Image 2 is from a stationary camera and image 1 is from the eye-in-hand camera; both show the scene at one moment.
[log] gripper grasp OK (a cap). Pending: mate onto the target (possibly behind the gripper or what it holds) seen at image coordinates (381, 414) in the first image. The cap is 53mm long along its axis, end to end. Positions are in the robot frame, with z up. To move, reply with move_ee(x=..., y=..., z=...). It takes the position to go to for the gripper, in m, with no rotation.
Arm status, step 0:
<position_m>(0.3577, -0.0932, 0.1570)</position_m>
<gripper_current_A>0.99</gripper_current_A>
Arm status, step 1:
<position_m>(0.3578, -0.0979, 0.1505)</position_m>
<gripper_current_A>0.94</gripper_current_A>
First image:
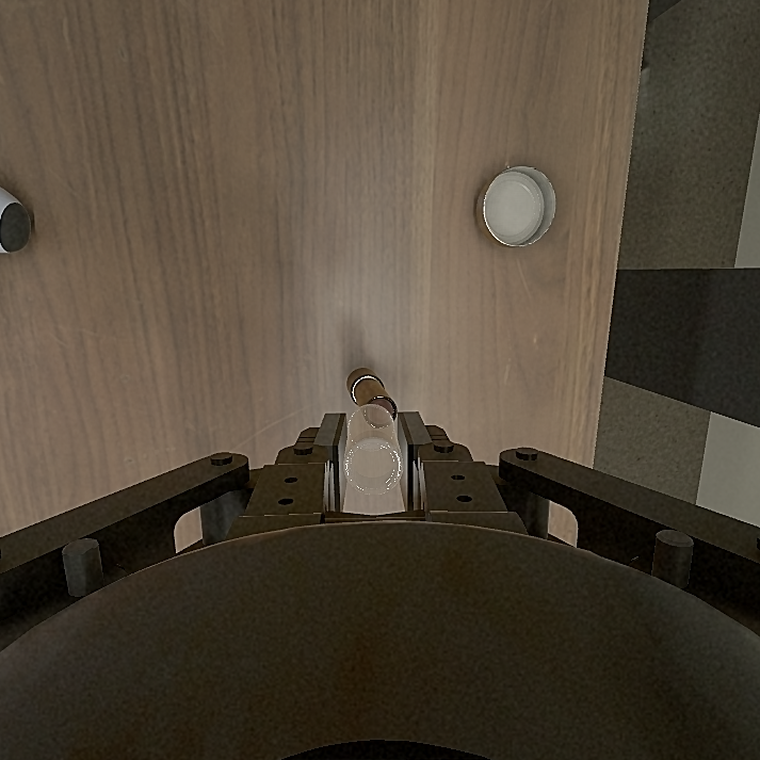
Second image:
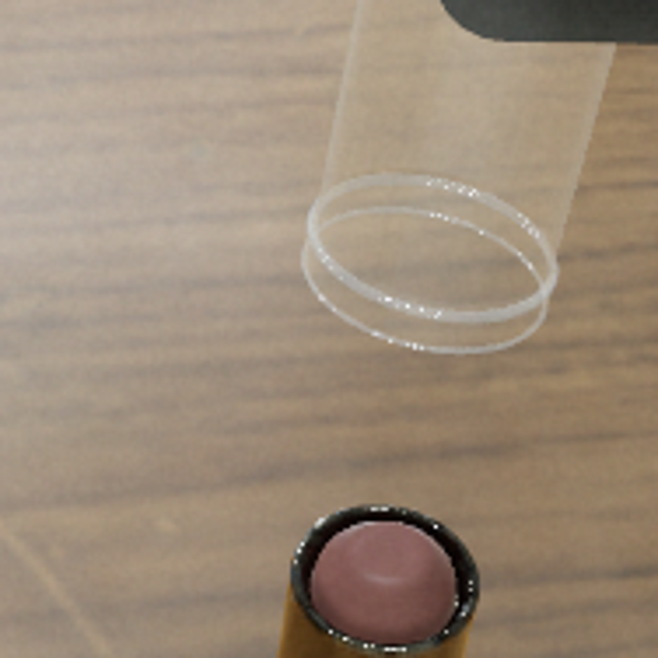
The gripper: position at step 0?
(0.3577, -0.0932, 0.1570)
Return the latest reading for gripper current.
0.94 A
